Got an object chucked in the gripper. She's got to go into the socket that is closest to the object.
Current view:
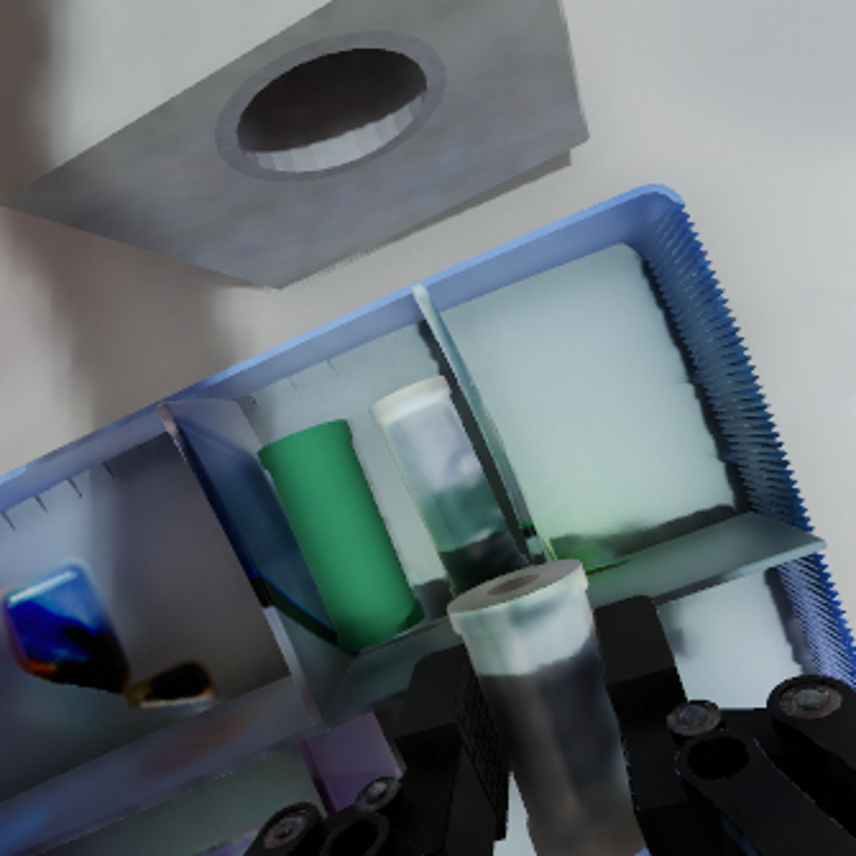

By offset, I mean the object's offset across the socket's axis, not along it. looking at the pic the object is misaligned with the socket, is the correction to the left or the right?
to the left
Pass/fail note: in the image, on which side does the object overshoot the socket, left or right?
Right
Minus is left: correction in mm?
-0.7 mm
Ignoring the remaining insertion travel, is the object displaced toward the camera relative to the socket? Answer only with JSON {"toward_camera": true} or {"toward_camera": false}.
{"toward_camera": false}
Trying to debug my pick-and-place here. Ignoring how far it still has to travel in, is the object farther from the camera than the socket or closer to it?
Farther
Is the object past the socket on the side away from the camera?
Yes
